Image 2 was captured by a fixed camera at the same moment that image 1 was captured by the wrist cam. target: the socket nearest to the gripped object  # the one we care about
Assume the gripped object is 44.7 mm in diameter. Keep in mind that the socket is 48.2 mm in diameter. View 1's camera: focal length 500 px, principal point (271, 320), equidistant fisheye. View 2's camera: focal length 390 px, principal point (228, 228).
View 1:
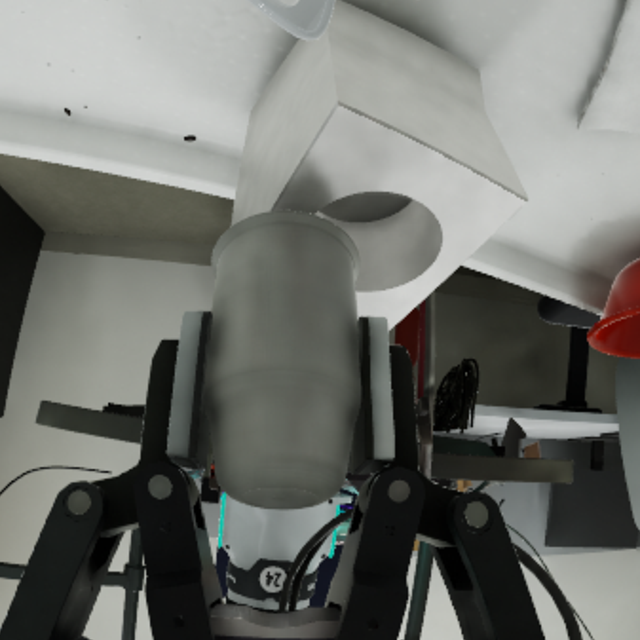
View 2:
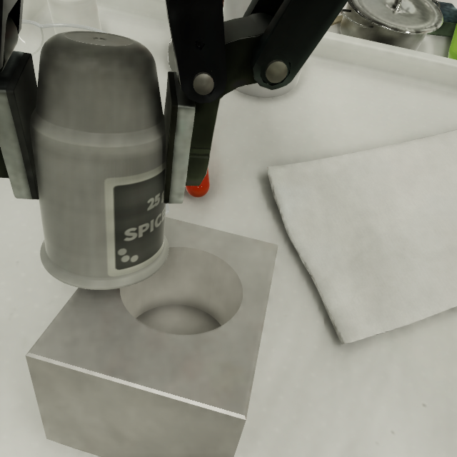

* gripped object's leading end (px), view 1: (285, 262)
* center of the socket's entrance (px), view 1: (371, 246)
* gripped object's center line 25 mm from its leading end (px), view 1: (284, 329)
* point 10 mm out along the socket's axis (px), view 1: (374, 269)
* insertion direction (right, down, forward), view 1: [0.04, -0.82, 0.58]
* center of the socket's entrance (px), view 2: (182, 285)
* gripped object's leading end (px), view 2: (107, 251)
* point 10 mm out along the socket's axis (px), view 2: (185, 266)
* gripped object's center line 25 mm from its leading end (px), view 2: (105, 192)
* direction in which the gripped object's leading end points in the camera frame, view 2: [-0.14, 0.82, 0.56]
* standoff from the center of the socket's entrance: 13.4 mm
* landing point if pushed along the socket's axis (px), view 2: (108, 277)
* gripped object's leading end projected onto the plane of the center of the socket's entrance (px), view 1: (286, 231)

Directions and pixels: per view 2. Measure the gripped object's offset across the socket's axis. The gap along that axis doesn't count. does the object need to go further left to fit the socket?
no

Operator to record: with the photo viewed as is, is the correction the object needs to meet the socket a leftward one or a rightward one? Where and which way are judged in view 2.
Rightward

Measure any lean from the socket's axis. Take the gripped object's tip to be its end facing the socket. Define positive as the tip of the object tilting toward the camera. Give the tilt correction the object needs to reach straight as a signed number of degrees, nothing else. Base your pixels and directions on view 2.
-1.7

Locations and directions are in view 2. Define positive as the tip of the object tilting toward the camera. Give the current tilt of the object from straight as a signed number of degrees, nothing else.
1.7
